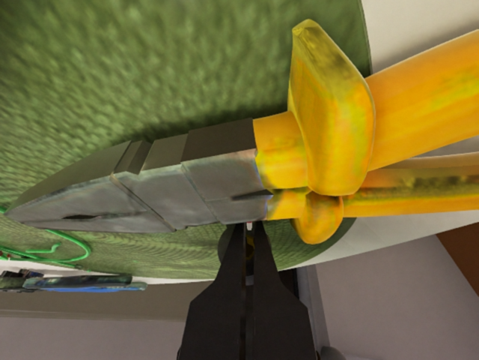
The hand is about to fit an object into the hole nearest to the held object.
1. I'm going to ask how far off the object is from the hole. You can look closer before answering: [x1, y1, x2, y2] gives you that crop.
[200, 190, 300, 290]
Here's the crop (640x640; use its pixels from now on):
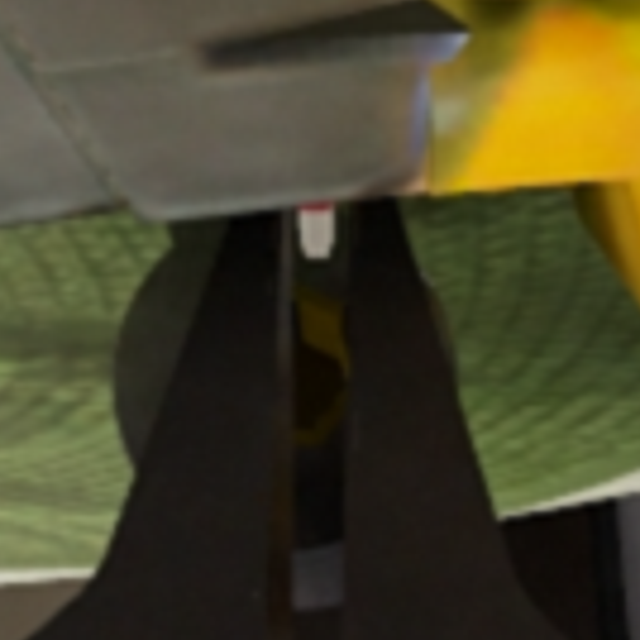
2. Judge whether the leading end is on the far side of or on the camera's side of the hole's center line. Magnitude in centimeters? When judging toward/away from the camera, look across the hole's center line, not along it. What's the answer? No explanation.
far side, 0.67 cm
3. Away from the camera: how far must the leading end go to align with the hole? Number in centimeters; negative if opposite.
-0.67
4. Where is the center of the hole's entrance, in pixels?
[282, 360]
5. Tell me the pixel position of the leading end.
[316, 247]
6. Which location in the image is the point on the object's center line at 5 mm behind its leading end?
[314, 215]
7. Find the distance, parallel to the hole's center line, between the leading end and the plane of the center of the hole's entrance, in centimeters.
0.24 cm
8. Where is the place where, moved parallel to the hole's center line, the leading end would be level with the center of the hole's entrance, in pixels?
[317, 261]
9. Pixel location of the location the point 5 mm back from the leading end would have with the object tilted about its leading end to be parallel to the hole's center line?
[312, 217]
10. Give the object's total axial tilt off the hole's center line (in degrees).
3°
